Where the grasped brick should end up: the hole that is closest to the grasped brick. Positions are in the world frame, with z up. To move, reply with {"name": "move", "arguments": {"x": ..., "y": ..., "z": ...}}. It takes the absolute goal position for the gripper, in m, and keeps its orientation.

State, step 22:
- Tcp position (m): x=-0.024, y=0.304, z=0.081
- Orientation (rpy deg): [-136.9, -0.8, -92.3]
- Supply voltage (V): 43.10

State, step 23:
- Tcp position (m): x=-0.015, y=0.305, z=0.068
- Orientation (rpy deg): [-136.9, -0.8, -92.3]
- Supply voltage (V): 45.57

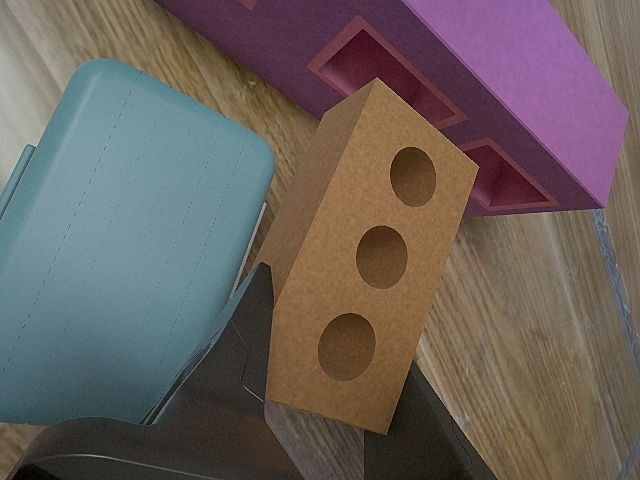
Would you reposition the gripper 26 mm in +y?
{"name": "move", "arguments": {"x": -0.015, "y": 0.331, "z": 0.068}}
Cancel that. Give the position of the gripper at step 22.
x=-0.024, y=0.304, z=0.081
